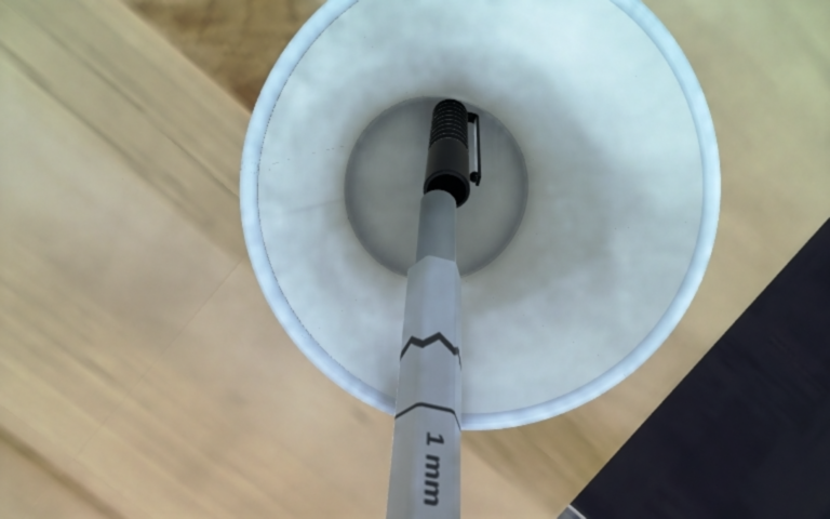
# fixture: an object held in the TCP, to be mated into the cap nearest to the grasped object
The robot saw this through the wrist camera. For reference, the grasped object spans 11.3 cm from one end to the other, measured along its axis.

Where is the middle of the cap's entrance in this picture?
(446, 191)
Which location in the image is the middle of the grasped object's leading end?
(438, 205)
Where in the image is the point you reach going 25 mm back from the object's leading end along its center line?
(434, 270)
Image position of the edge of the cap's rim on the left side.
(426, 190)
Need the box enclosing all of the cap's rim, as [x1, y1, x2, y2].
[427, 174, 466, 207]
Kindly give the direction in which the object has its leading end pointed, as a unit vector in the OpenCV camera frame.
[0.05, -0.63, 0.77]
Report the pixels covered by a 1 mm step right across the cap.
3.8
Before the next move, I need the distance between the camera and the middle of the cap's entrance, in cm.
16.8 cm
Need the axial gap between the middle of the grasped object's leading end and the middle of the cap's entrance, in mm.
12
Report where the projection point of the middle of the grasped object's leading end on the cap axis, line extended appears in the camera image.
(445, 216)
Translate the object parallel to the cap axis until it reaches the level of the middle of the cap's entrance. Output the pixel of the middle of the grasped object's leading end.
(439, 180)
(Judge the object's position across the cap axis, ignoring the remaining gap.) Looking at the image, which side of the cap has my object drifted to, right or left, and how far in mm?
Left, 2 mm
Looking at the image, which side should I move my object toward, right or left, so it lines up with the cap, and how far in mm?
Right, 2 mm
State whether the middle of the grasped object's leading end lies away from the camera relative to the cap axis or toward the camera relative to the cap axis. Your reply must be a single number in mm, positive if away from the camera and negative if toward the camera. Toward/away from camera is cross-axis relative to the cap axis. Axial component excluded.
-3
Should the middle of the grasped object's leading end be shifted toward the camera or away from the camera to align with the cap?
away
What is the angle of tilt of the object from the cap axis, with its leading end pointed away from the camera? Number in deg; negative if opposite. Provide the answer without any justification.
-1
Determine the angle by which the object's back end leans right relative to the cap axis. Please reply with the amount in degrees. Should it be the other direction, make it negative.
0
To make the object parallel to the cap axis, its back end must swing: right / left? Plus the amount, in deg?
0°
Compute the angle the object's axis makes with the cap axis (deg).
1
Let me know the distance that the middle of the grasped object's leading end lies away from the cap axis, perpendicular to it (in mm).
4
